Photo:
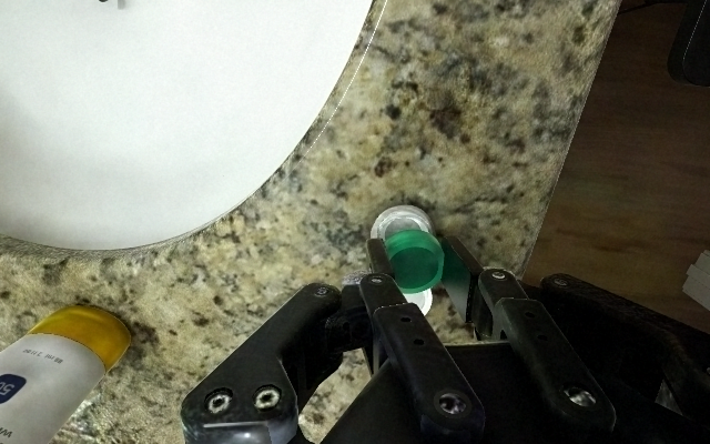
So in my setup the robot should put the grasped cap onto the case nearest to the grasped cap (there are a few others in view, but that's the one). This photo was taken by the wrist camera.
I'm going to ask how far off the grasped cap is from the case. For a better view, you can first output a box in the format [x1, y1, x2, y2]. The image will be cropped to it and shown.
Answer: [320, 190, 440, 310]
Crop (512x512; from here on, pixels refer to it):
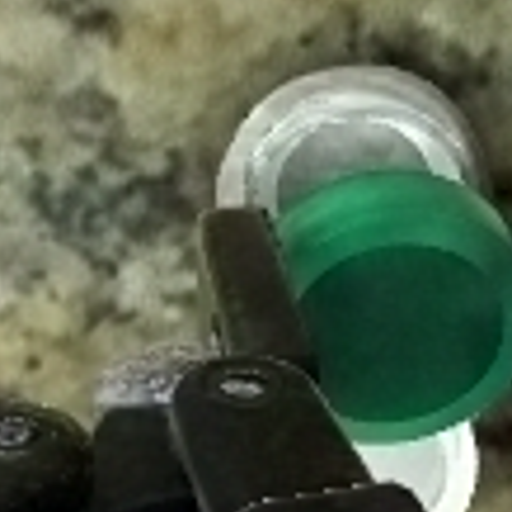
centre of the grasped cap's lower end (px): (379, 286)
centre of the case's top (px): (359, 217)
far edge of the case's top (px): (381, 320)
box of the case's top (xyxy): [241, 107, 477, 321]
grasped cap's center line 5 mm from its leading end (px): (387, 313)
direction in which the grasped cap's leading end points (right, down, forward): [-0.06, -0.50, 0.86]
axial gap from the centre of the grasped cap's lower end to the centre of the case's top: 7.5 mm
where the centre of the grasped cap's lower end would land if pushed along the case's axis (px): (372, 255)
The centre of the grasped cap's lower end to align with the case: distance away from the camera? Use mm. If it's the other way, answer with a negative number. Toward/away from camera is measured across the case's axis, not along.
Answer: -5.0
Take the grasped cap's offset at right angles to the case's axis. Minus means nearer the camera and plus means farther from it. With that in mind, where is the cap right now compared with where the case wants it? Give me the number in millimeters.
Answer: +5.0 mm
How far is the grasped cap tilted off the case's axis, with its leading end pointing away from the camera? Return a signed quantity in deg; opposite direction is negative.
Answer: -8.5
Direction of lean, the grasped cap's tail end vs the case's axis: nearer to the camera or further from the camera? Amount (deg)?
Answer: 8.5 deg further
